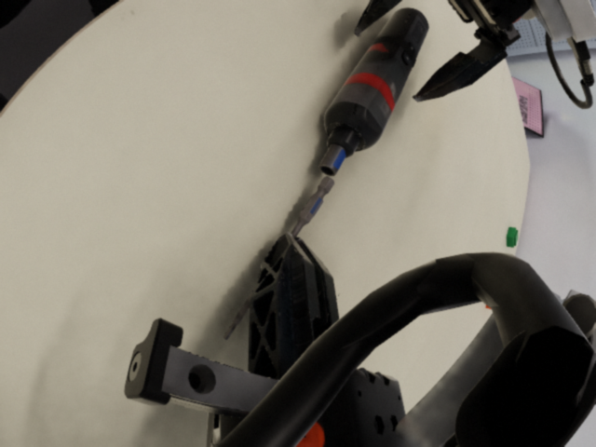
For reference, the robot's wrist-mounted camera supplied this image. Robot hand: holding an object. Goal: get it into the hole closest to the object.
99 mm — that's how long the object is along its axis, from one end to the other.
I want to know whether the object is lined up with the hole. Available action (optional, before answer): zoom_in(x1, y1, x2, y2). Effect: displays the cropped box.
zoom_in(270, 130, 370, 230)
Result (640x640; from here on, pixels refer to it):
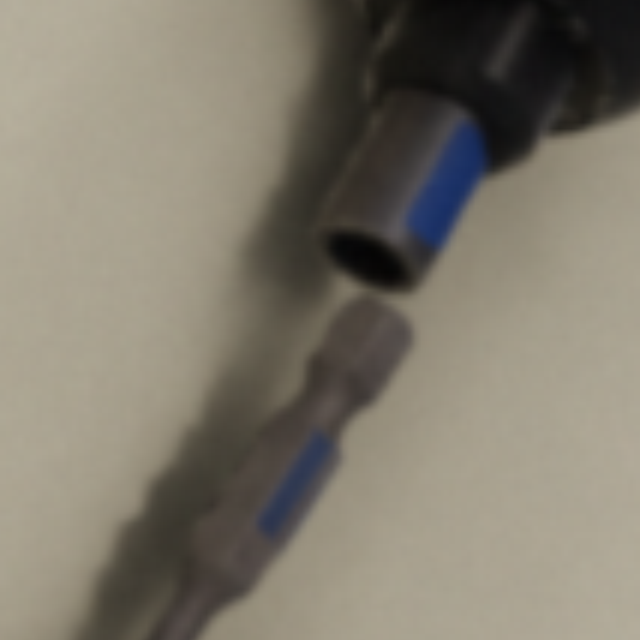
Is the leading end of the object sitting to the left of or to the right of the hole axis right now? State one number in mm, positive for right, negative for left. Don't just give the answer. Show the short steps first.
Leading end at (385, 314), hole at (366, 259)
Gap along the axis ≈ 3.7 mm
Pushed straight in, it lands at (405, 278)
Its miss has a component of 43.1 px right
Scale that way ≈ 12.08 px/mm
Offset = 43.1 / 12.08 = 3.6 mm
So: 3.6
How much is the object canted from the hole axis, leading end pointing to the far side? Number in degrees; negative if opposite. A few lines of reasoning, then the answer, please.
If it were straight, the object would be seen about 65° from end-on
It's seen about 71° from end-on
Its back end leans 71 - 65 = 6° to the far side, so its leading end points to the near side
So: -6
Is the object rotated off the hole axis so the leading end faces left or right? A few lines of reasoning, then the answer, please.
Leading end at (385, 314)
20 mm back along its center line: (254, 513)
If it were straight, that would be at (273, 517)
The difference has a component of 17.8 px left
At about 12.69 px/mm, that's 17.8 / 12.69 = 1.4 mm
Its back end leans asin(1.4 / 20) = 4° that way, so its leading end points right
So: Right
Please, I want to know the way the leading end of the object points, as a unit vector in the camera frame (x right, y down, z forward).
[0.54, -0.83, 0.14]
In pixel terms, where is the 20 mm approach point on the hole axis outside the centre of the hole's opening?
(254, 457)
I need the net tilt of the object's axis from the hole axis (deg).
7°
